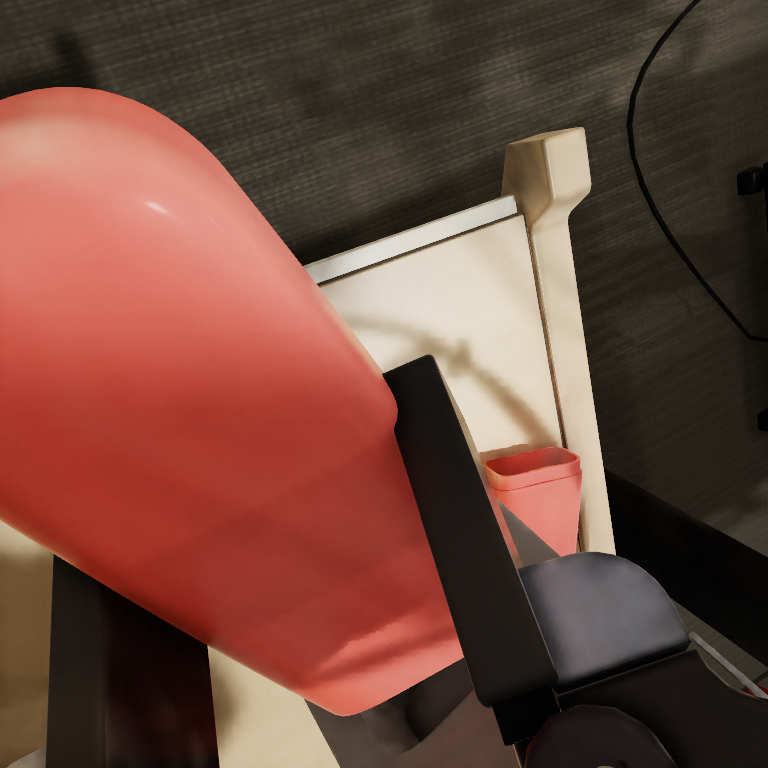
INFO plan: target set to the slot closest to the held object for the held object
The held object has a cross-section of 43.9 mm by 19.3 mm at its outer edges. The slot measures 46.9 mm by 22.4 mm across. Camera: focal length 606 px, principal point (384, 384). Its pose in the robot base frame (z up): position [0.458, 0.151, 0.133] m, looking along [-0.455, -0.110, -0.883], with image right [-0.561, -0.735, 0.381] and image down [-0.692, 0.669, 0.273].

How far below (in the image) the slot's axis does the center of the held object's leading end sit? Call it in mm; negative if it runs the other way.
+1.9
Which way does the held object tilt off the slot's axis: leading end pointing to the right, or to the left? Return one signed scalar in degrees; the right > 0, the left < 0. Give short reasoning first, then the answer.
Leading end at (417, 626)
50 mm back along its center line: (292, 510)
If it were straight, that would be at (270, 526)
The difference has a component of 20.2 px to the right
At about 6.29 px/mm, that's 20.2 / 6.29 = 3.2 mm
Its tail end leans asin(3.2 / 50) = 4° that way, so its leading end points to the left
Answer: -4
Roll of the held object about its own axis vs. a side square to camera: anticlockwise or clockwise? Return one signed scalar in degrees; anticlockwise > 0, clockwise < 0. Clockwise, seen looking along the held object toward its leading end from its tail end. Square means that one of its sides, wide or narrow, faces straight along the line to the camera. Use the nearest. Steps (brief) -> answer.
Across its leading end, its midline runs from (320, 681) to (514, 570)
Square to the camera, that would run from (341, 721) to (486, 539)
So it's rolled about 23° clockwise
Answer: -23
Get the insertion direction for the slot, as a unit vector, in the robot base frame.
[-0.95, -0.03, -0.30]
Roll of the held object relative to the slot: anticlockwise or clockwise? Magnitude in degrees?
clockwise, 14°
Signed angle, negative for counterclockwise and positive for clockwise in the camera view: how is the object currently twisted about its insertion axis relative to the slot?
14°
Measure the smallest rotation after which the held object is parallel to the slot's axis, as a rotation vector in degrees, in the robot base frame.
[-1, 1, 4]
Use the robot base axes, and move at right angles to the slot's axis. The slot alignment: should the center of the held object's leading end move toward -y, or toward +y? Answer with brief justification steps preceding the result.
Move to the right ≈ -4.3 mm, along [-0.16, -0.80, 0.57]
Move toward the bottom of the picture ≈ -1.9 mm, along [-0.26, 0.59, 0.76]
y: -4.3 × -0.8 + -1.9 × 0.59 = 2.3 mm
Answer: +y
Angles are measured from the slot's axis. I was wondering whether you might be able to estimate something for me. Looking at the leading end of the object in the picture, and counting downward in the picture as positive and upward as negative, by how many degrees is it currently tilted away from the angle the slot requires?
+2°
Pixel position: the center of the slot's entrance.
(442, 649)
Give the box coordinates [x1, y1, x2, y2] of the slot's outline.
[354, 555, 535, 754]
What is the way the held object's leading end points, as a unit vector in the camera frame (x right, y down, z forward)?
[0.38, 0.60, 0.70]
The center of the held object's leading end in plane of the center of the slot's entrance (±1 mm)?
no
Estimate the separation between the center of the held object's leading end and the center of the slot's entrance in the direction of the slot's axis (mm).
24.0 mm
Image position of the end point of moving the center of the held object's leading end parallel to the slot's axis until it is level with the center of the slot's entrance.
(460, 655)
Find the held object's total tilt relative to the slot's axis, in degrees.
4°
